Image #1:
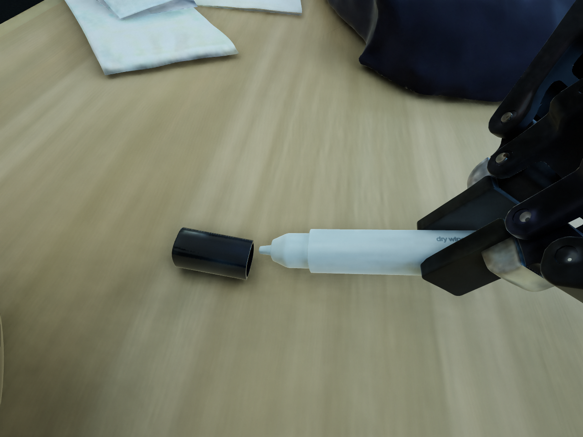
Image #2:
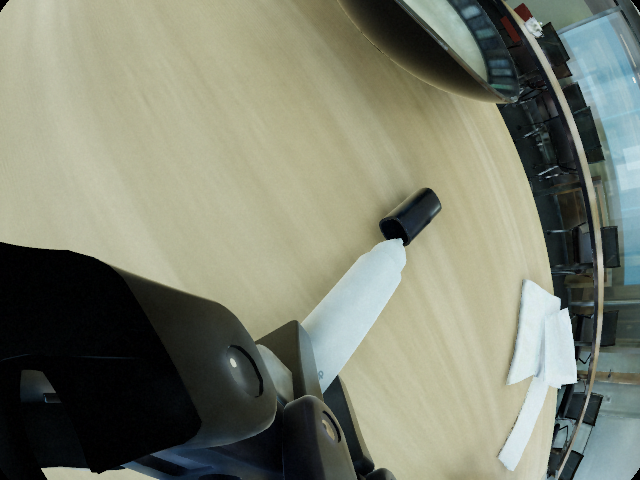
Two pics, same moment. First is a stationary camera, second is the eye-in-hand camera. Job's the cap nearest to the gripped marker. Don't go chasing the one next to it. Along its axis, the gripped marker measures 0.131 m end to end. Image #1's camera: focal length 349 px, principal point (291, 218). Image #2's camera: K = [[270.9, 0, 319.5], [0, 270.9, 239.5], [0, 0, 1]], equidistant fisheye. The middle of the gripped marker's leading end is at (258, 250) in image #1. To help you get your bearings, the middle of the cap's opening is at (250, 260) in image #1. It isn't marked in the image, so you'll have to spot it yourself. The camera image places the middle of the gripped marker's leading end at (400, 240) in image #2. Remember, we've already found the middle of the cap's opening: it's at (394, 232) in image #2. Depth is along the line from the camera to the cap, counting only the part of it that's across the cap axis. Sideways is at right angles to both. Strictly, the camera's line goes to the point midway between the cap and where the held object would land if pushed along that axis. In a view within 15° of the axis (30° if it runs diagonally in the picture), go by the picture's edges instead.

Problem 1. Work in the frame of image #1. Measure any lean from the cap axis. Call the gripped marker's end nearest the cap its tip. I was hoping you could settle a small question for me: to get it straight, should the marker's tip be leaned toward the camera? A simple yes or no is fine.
Yes
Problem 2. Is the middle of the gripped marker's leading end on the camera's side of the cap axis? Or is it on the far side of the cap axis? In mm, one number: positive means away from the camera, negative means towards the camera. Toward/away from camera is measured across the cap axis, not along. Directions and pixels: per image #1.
-2.9
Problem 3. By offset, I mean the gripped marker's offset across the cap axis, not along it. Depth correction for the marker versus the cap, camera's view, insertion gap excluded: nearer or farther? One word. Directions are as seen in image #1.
farther
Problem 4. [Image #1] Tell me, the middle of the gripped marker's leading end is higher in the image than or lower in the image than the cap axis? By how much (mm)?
5.5 mm higher
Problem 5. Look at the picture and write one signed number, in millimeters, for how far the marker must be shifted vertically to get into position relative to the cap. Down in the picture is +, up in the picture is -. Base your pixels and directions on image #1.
+5.5 mm
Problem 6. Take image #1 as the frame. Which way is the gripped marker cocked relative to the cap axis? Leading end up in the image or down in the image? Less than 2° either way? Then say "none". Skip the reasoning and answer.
down
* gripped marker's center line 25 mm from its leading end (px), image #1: (310, 250)
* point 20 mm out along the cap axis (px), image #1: (290, 267)
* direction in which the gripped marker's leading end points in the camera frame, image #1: [-0.97, 0.00, 0.23]
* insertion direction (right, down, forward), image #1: [-0.98, -0.18, 0.03]
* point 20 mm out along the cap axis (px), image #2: (369, 255)
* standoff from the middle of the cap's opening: 3.5 mm
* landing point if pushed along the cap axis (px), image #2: (404, 236)
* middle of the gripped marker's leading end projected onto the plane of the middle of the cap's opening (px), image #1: (251, 248)
